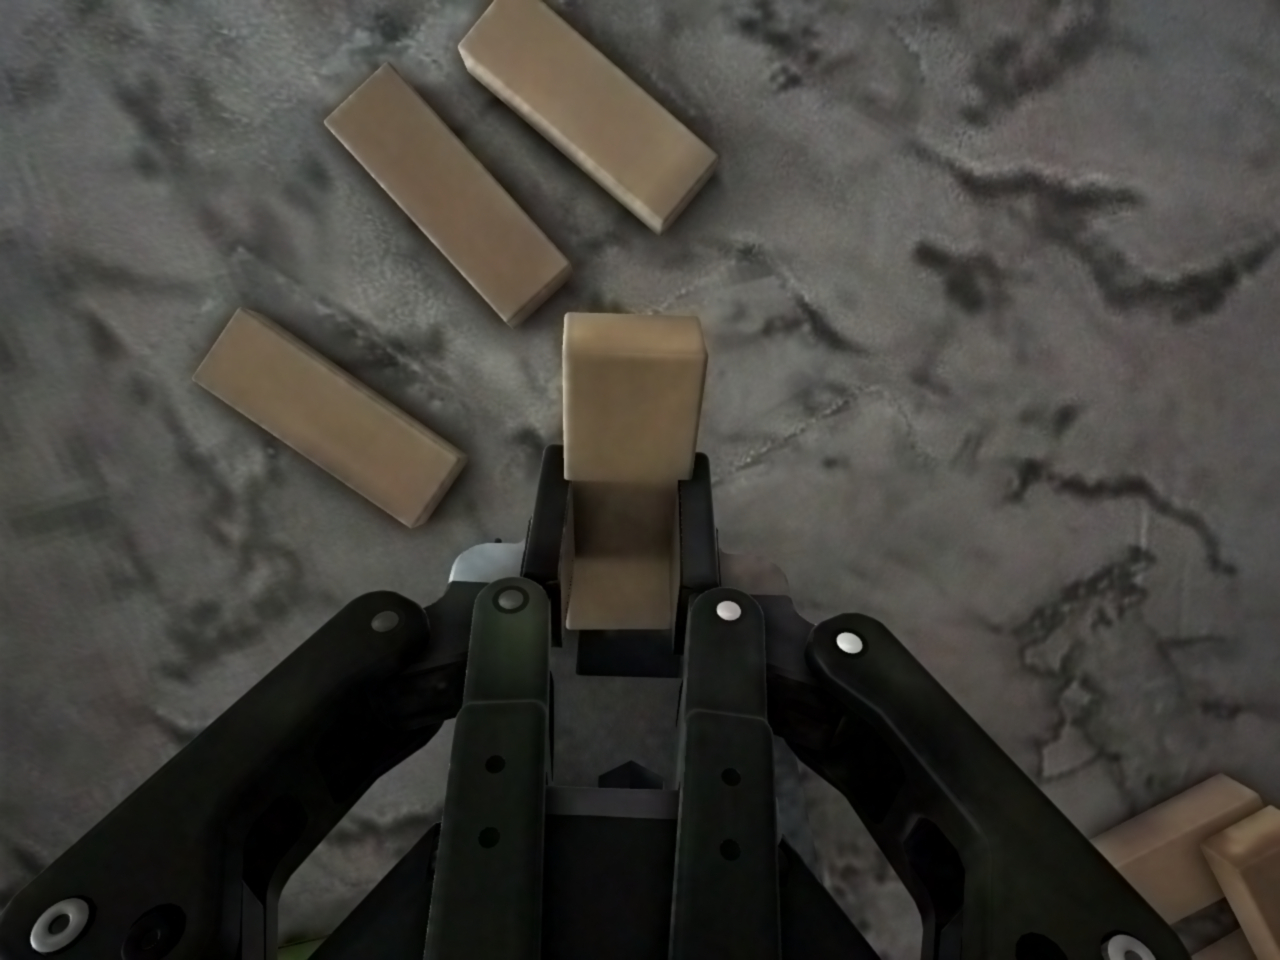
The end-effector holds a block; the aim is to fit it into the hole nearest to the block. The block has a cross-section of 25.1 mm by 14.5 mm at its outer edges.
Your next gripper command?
Swing the block's rear end 6° further from the camera, pivoting on its leading end. Roll it 3° clockwise, as seen from its rear end. Move the block 3.8 mm to the right and 7.2 mm nearer to the camera. Then push it straight in.

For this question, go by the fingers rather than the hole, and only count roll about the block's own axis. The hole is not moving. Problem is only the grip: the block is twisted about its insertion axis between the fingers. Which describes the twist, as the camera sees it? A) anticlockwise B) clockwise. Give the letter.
A

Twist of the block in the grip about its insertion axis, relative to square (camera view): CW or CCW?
CCW

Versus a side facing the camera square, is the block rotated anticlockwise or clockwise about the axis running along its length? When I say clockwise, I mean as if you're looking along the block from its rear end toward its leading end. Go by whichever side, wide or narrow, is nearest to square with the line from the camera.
anticlockwise
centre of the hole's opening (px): [631, 651]
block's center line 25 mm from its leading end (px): [622, 533]
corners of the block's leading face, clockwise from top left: [567, 584], [667, 584], [672, 630], [566, 631]
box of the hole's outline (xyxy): [575, 626, 687, 678]
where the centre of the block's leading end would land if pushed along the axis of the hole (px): [617, 629]
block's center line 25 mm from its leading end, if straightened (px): [622, 526]
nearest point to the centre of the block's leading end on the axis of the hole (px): [633, 629]
